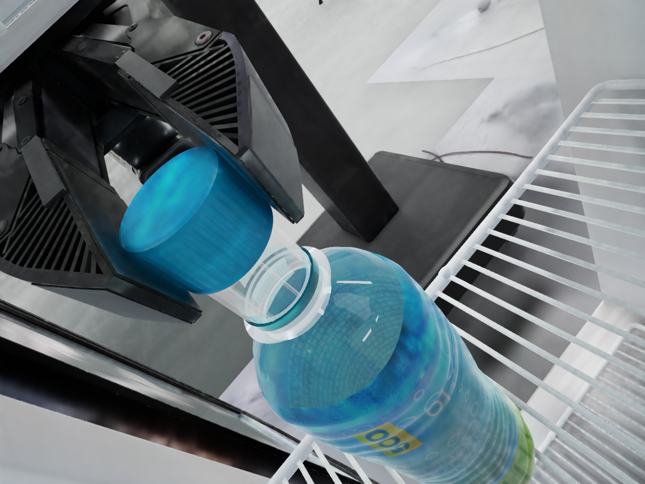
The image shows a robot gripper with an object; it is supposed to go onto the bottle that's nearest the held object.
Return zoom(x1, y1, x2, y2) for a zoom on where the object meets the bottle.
zoom(130, 180, 310, 360)
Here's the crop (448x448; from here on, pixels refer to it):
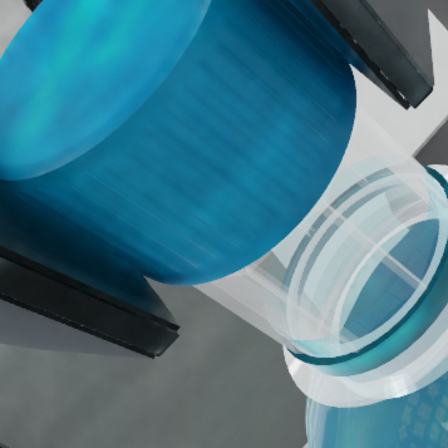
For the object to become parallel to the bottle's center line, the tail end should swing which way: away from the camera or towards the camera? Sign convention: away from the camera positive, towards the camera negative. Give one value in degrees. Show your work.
If it were straight, the object would be seen about 65° from end-on
It's seen about 55° from end-on
Its tail end leans 65 - 55 = 10° towards the camera, so its leading end points away from the camera
So: 10
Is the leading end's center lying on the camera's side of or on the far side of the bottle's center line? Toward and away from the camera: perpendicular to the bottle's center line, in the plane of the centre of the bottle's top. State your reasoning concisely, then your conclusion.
Leading end at (235, 151), bottle at (263, 178)
Gap along the axis ≈ 2.8 mm
Pushed straight on, it lands at (254, 166)
Its miss has a component of 14.9 px away from the camera
Scale that way ≈ 4.23 px/mm
Offset = 14.9 / 4.23 = 3.5 mm
So: far side
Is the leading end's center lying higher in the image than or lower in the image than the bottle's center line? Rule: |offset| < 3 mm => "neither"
neither
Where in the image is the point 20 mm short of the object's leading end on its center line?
(92, 37)
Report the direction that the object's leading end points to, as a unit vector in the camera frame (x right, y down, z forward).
[0.46, 0.52, 0.72]
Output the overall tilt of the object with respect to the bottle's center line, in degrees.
10°
